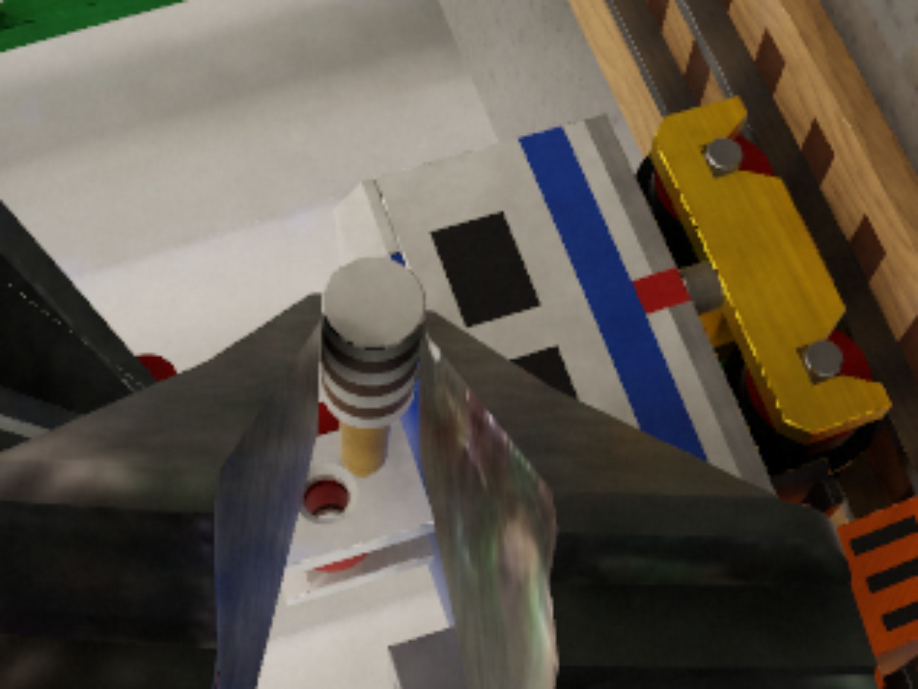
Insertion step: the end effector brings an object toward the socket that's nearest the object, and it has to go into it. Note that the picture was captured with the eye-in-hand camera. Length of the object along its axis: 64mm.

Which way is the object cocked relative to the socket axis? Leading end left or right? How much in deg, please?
Left, 2°

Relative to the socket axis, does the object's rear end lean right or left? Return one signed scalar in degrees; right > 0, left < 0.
2
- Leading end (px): [362, 469]
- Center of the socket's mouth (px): [324, 494]
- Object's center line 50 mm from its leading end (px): [370, 344]
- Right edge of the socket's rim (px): [353, 493]
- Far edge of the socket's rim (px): [323, 467]
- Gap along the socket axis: 10.0 mm
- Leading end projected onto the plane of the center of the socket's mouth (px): [362, 488]
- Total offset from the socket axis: 6.7 mm
